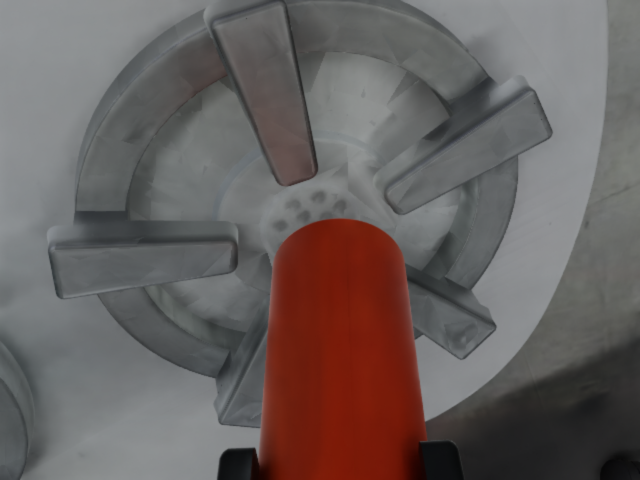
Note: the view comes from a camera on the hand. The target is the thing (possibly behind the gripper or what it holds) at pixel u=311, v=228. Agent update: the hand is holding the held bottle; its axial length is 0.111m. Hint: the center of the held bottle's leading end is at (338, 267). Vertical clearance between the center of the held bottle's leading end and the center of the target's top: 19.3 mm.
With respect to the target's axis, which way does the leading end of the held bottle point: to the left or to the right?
Right

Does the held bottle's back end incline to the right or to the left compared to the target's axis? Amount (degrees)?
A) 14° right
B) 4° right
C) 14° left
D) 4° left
C

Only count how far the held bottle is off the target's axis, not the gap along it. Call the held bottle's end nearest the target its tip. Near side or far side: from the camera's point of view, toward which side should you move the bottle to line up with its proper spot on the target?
Near side

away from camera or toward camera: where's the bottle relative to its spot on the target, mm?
away from camera, 1.7 mm
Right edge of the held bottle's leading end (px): (402, 253)
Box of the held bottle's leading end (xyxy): [272, 215, 403, 312]
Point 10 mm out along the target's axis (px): (318, 247)
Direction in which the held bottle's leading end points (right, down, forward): [0.00, -0.64, 0.77]
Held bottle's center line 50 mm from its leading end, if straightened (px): (394, 406)
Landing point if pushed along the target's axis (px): (322, 228)
